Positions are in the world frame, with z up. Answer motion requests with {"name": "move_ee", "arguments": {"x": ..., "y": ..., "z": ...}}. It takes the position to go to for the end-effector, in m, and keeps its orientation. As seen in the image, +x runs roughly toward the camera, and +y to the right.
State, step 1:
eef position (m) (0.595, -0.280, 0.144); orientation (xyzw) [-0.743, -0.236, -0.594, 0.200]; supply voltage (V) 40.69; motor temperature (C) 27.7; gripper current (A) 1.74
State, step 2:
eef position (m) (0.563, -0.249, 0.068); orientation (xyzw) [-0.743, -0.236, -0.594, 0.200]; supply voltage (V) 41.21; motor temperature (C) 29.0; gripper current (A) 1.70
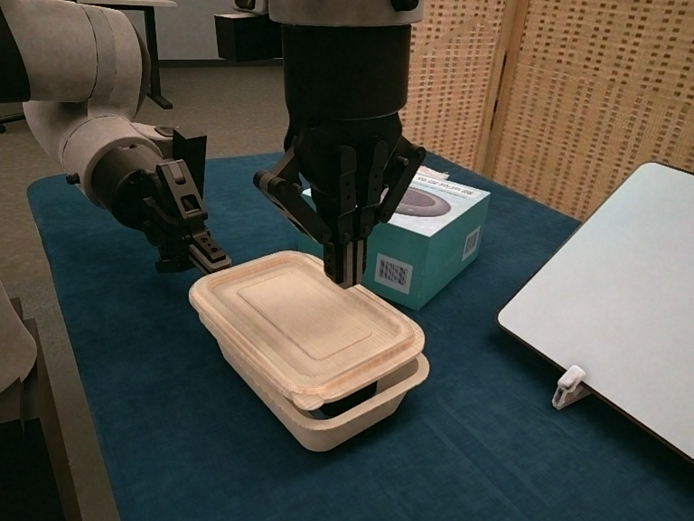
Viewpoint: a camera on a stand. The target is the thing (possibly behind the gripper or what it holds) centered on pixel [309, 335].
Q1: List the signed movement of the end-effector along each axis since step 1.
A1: (-0.032, 0.031, -0.076)

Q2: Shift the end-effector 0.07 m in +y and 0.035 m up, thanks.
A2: {"name": "move_ee", "arguments": {"x": 0.563, "y": -0.179, "z": 0.103}}
